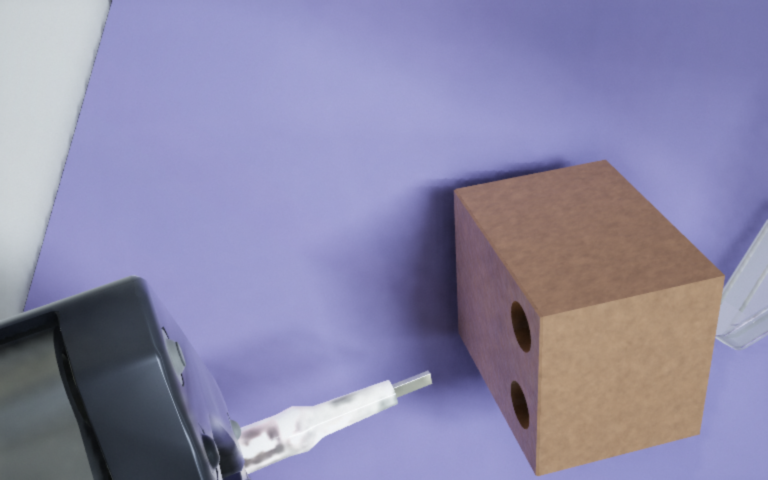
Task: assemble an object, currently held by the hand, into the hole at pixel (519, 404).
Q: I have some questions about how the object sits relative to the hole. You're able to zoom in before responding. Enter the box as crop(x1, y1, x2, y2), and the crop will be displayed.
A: crop(150, 90, 540, 480)
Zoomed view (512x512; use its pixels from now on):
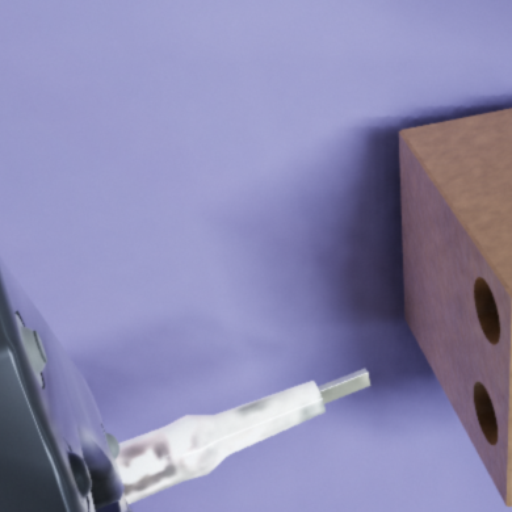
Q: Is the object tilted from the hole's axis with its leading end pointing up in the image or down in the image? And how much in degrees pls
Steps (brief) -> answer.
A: Leading end at [368, 376]
30 mm back along its center line: [188, 448]
If it were straight, that would be at [180, 420]
The difference has a component of 28.6 px down in the image
At about 6.65 px/mm, that's 28.6 / 6.65 = 4.3 mm
Its back end leans asin(4.3 / 30) = 8° that way, so its leading end points up in the image
Final answer: up, 8°
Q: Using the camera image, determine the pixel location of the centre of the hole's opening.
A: [485, 413]
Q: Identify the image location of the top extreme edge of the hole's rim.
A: [477, 381]
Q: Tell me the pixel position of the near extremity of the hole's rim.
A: [494, 411]
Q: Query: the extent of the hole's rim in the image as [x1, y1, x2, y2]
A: [473, 381, 498, 445]
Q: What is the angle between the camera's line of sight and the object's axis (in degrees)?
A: 79°
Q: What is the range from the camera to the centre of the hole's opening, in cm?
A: 19.6 cm
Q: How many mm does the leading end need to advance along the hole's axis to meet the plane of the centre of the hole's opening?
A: 17.0 mm
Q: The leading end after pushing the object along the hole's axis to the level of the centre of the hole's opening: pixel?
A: [469, 352]
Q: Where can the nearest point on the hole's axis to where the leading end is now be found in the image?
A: [383, 438]
